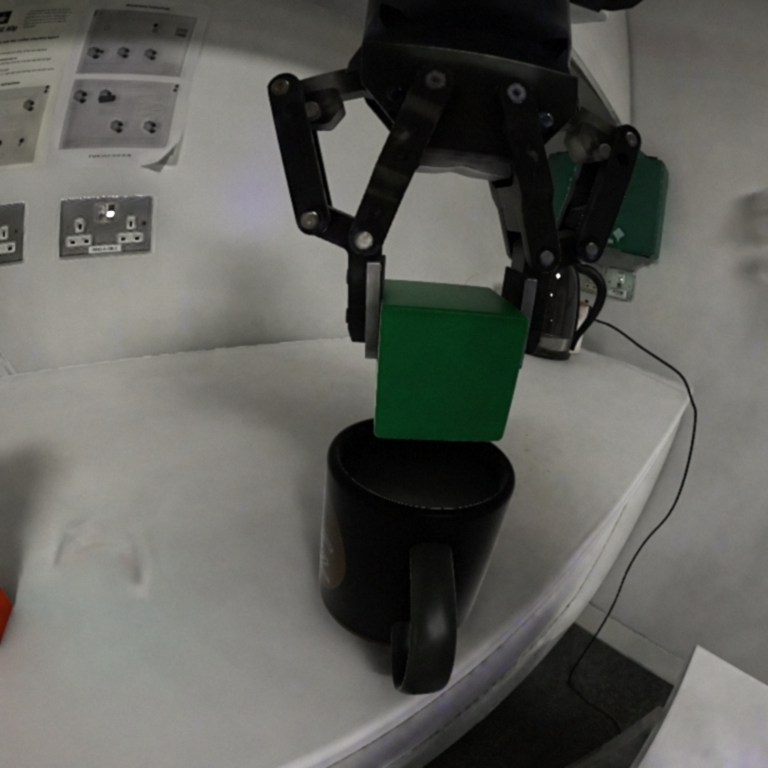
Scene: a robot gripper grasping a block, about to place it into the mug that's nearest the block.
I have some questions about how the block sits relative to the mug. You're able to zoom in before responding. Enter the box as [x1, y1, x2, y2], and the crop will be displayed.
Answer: [250, 190, 610, 550]
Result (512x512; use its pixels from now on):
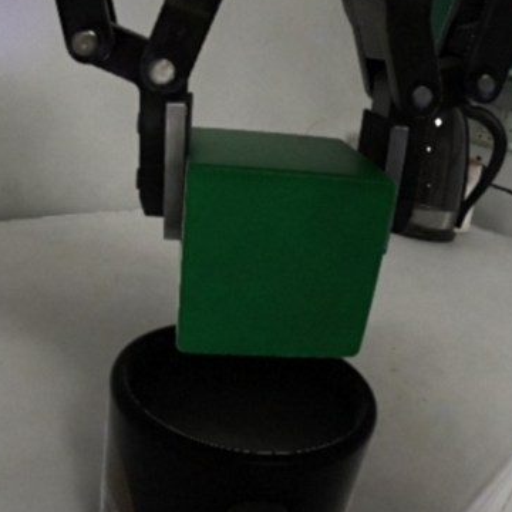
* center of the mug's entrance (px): (247, 376)
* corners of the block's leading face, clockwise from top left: (177, 272), (320, 279), (359, 360), (175, 354)
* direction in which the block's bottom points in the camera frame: [-0.06, 0.90, 0.44]
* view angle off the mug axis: 61 deg
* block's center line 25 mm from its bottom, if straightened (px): (272, 231)
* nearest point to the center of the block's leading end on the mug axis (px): (258, 311)
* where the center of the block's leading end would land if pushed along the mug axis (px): (247, 376)

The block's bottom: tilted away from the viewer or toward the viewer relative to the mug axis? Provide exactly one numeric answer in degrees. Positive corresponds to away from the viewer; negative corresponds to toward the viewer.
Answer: 7

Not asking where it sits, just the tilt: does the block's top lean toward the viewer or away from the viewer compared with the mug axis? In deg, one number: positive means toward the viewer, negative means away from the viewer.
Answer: 7

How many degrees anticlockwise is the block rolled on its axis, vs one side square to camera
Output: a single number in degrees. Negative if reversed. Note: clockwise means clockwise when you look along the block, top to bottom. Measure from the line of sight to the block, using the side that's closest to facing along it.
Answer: 11

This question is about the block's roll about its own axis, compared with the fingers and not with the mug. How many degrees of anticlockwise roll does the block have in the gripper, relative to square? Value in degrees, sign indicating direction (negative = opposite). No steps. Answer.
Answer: 1

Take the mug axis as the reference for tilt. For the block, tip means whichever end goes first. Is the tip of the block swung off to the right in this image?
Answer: Yes.

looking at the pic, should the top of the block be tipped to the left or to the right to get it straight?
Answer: right

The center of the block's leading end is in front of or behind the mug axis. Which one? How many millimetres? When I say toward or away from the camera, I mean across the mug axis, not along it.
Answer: in front, 0.4 mm
